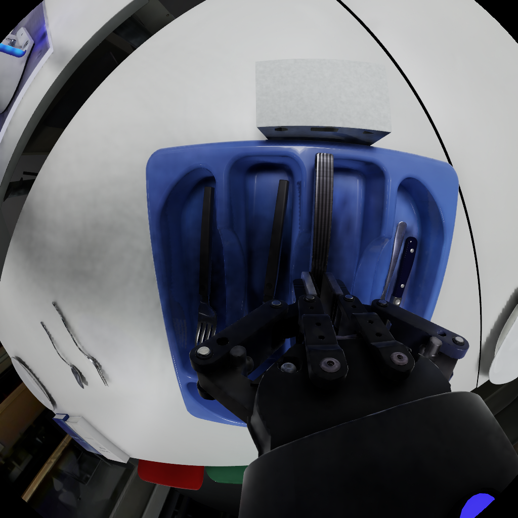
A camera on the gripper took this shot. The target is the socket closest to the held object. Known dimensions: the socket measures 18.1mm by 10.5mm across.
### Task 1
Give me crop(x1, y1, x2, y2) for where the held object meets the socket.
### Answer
crop(250, 90, 380, 220)
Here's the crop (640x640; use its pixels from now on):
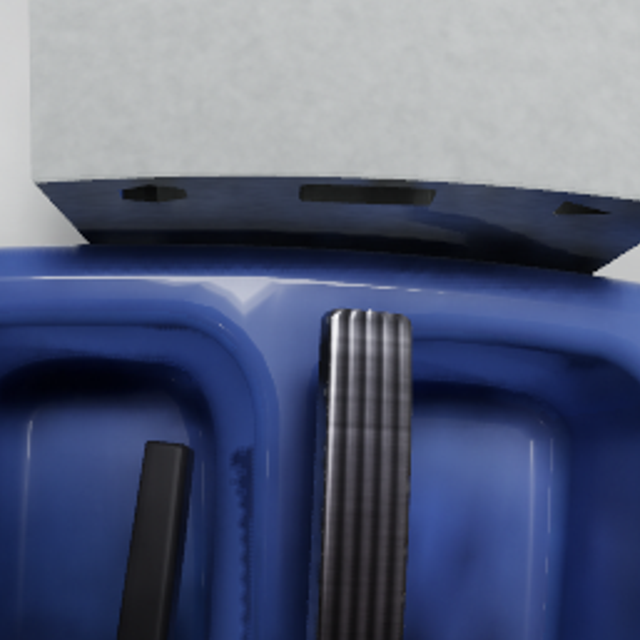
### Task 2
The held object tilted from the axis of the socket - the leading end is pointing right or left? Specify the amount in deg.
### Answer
1 deg right
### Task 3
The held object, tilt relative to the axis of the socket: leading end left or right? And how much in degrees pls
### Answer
1 deg right
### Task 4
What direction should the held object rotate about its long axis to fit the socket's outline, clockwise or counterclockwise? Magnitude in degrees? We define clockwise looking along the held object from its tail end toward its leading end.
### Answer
19 deg counterclockwise
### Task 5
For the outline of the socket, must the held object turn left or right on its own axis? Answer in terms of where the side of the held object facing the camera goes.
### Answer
left
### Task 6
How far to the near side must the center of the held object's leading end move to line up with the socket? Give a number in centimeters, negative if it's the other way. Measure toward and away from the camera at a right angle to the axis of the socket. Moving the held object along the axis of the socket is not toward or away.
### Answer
-0.20
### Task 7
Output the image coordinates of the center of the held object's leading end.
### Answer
(366, 312)
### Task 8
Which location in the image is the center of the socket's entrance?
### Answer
(367, 195)
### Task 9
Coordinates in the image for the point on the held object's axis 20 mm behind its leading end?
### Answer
(362, 460)
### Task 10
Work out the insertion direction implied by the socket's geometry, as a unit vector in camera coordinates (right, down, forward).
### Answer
[-0.01, -0.95, -0.31]
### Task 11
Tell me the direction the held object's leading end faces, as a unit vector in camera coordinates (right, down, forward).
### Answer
[0.00, -0.95, -0.33]
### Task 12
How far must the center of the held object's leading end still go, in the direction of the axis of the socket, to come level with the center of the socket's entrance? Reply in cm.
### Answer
1.68 cm
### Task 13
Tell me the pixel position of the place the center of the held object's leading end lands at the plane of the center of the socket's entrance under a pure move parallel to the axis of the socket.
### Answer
(363, 191)
